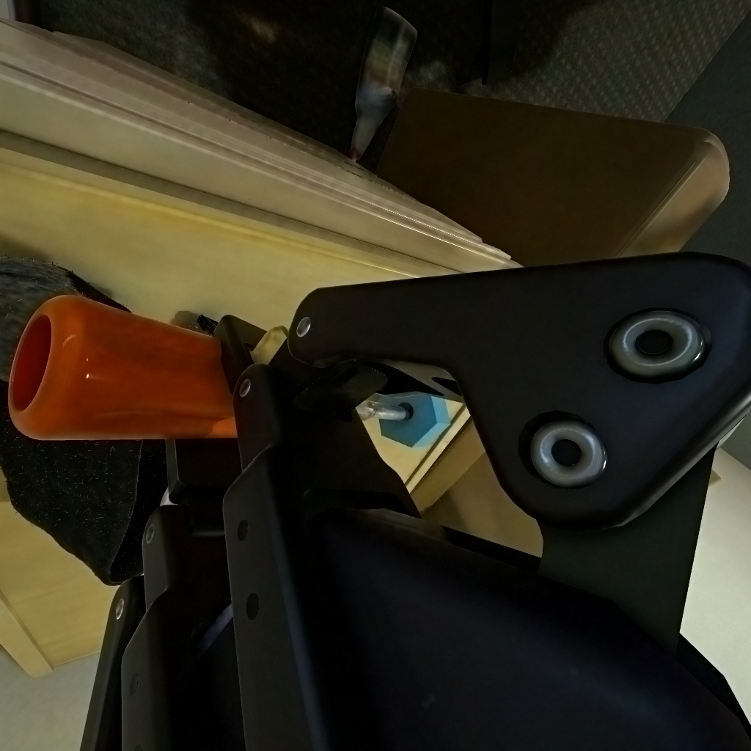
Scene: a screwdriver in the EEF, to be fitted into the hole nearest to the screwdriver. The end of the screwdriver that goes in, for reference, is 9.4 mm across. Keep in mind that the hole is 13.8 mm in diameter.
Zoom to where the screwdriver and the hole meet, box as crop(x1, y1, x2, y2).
crop(370, 380, 470, 480)
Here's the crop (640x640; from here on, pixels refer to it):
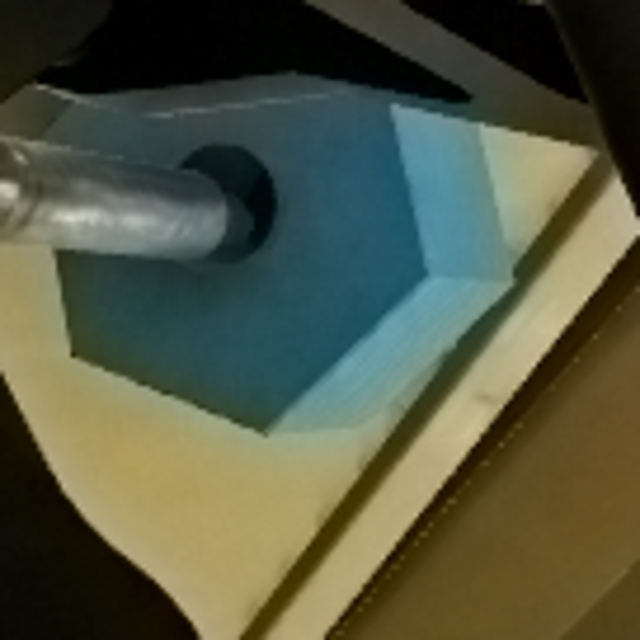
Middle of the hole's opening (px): (220, 203)
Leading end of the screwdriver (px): (246, 223)
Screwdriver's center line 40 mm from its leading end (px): (79, 199)
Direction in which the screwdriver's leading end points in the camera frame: [0.49, 0.16, 0.86]
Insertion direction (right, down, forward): [0.50, 0.16, 0.85]
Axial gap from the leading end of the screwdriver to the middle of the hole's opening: 1.4 mm
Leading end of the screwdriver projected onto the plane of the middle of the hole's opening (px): (251, 224)
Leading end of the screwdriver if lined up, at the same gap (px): (215, 203)
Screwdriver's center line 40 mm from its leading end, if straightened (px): (74, 202)
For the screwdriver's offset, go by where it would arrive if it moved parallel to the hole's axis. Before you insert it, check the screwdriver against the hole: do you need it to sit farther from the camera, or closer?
Farther
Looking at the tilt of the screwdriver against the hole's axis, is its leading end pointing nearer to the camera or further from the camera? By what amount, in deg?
Further, 0.6°
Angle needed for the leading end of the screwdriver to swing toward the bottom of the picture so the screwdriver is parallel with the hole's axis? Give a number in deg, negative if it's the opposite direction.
-0.4
